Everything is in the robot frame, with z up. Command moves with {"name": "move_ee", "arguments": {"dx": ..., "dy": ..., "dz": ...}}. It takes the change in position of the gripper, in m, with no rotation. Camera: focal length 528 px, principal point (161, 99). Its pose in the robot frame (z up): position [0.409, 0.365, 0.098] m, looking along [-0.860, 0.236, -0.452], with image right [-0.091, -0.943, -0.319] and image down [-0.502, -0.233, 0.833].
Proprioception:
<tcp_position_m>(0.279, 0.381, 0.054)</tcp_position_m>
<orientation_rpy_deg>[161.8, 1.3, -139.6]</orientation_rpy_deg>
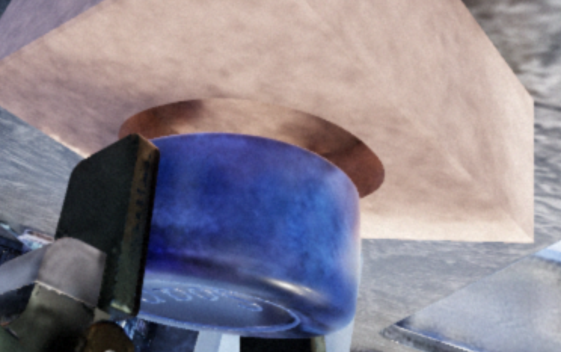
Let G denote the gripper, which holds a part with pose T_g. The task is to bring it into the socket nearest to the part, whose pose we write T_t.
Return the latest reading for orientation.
[161.8, 1.3, -139.6]

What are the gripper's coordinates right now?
(0.279, 0.381, 0.054)

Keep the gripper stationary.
{"name": "move_ee", "arguments": {"dx": 0.000, "dy": 0.000, "dz": 0.000}}

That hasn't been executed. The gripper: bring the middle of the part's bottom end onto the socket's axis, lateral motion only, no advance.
{"name": "move_ee", "arguments": {"dx": -0.004, "dy": -0.003, "dz": 0.000}}
